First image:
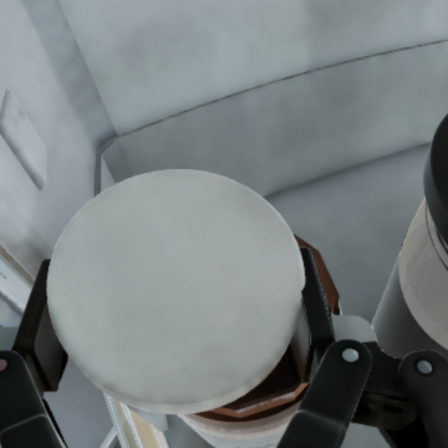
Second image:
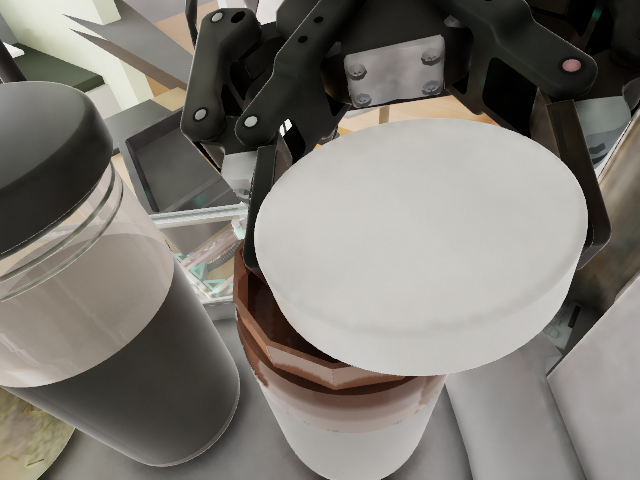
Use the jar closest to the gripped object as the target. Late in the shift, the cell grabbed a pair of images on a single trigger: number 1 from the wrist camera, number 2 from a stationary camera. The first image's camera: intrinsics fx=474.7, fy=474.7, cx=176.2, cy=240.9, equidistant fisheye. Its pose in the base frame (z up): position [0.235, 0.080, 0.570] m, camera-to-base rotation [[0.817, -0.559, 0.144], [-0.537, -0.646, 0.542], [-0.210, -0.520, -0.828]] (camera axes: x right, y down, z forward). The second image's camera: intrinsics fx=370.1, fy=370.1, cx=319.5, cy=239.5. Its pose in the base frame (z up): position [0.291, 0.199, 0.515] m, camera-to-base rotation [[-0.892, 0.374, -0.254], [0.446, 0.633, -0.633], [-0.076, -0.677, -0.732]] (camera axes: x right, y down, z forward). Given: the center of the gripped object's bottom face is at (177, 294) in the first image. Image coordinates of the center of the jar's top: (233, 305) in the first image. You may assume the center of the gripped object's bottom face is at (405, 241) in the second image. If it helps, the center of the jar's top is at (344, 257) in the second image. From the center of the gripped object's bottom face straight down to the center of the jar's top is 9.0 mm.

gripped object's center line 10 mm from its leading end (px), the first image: (175, 280)
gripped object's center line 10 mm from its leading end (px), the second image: (403, 213)
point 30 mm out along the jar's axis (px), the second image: (341, 173)
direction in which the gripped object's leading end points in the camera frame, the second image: [0.23, 0.70, 0.68]
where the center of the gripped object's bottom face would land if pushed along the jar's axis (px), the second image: (402, 263)
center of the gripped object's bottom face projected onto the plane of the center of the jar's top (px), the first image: (182, 306)
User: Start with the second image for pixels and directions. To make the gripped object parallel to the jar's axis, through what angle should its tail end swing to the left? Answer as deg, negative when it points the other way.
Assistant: -9
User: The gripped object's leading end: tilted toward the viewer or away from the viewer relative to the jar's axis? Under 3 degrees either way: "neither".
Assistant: neither
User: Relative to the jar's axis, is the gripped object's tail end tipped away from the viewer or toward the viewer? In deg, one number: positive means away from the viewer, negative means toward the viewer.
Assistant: 2
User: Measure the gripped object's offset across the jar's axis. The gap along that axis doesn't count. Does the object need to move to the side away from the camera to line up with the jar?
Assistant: Yes
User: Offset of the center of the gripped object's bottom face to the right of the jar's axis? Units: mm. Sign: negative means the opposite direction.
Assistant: 16
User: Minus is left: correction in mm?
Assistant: -16 mm
